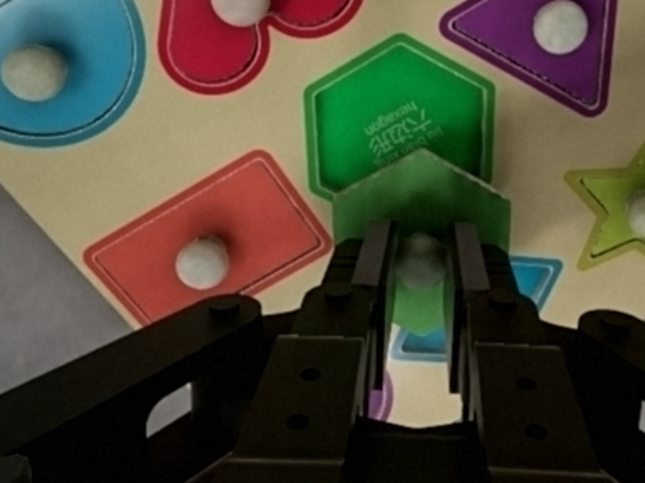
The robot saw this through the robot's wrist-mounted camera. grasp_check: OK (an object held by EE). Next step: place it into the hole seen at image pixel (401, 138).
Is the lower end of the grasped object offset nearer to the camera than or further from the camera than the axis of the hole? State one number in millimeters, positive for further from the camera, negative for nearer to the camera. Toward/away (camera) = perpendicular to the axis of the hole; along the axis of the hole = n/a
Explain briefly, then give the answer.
Leading end at (421, 242), hole at (401, 138)
Gap along the axis ≈ 18.3 mm
Pushed straight in, it lands at (415, 210)
Its miss has a component of 73.3 px further from the camera
Scale that way ≈ 3.35 px/mm
Offset = 73.3 / 3.35 = 21.9 mm
Answer: 21.9

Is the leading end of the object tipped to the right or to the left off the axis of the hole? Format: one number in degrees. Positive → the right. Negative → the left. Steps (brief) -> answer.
Leading end at (421, 242)
10 mm back along its center line: (420, 261)
If it were straight, that would be at (425, 263)
The difference has a component of 4.2 px to the left
At about 4.2 px/mm, that's 4.2 / 4.2 = 1.0 mm
Its rear end leans asin(1.0 / 10) = 6° that way, so its leading end points to the right
Answer: 6

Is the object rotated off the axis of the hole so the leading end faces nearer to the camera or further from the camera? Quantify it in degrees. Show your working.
If it were straight, the object would be seen about 30° from end-on
It's seen about 26° from end-on
Its rear end leans 30 - 26 = 4° nearer to the camera, so its leading end points further from the camera
Answer: 4° further

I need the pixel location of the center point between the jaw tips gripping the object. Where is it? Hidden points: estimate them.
(420, 271)

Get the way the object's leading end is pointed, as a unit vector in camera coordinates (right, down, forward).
[0.01, -0.26, 0.97]
